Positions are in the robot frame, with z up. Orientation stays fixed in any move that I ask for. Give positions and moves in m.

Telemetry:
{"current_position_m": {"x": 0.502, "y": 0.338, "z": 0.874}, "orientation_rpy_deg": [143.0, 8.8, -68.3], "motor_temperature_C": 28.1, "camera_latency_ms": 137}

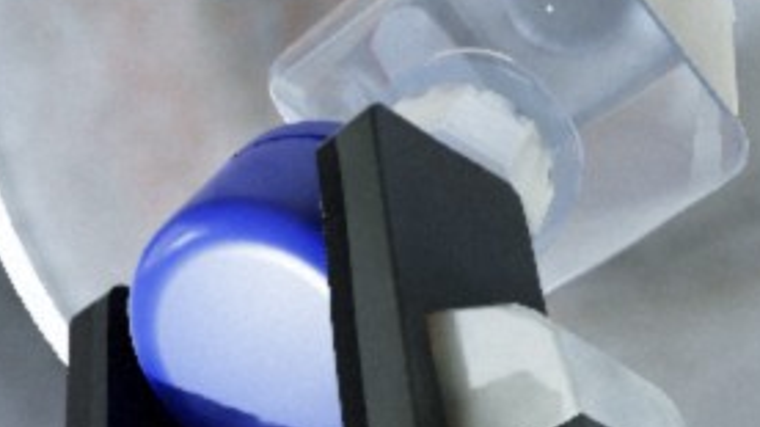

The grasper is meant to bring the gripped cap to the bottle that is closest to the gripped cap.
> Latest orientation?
[143.0, 8.8, -68.3]
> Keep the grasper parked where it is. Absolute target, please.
{"x": 0.502, "y": 0.338, "z": 0.874}
